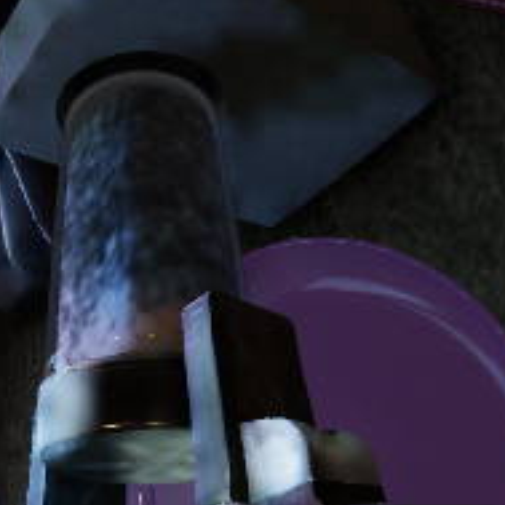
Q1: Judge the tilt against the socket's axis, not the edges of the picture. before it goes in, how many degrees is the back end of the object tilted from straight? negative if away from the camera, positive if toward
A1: +6°

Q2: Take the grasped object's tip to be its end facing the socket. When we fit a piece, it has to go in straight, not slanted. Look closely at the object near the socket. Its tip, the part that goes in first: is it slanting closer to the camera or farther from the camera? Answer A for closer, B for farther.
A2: B
